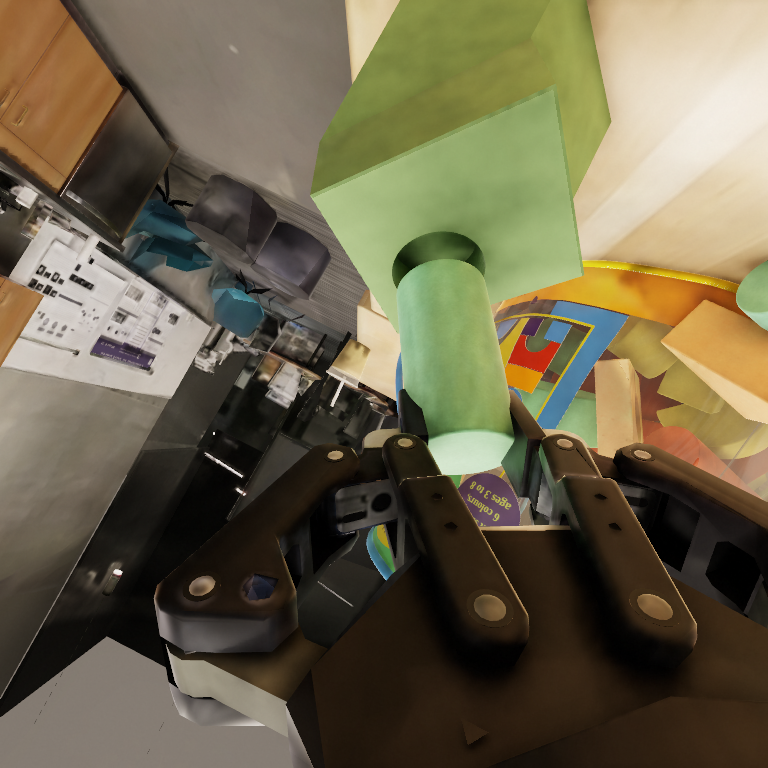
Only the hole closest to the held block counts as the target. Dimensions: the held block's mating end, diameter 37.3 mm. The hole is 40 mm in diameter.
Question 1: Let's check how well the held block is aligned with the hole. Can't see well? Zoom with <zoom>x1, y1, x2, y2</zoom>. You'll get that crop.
<zoom>260, 180, 610, 530</zoom>
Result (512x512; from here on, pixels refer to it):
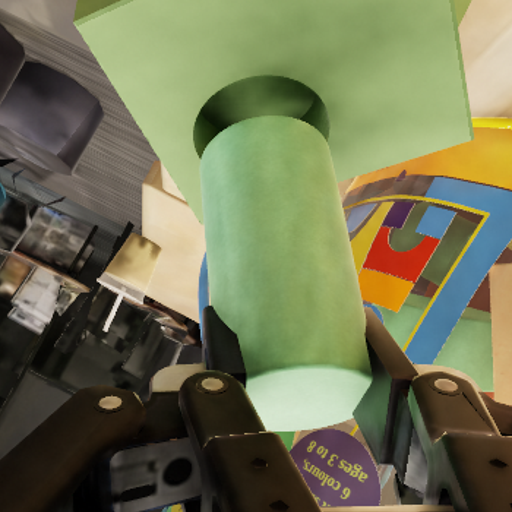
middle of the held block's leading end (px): [264, 163]
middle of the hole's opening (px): [260, 134]
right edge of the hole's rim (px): [330, 124]
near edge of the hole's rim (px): [254, 76]
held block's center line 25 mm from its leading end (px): [273, 233]
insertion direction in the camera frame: [0.00, -0.79, 0.61]
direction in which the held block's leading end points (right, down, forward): [-0.03, -0.85, 0.53]
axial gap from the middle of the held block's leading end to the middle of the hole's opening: 12 mm
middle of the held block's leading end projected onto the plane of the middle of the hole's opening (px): [261, 136]
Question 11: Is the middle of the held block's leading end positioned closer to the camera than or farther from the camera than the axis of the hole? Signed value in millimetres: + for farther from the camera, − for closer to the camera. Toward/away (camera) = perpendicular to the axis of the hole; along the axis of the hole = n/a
1
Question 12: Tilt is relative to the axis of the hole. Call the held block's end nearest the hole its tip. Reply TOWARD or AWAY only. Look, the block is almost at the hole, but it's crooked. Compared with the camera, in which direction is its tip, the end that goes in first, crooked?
TOWARD
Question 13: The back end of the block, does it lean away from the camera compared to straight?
Yes
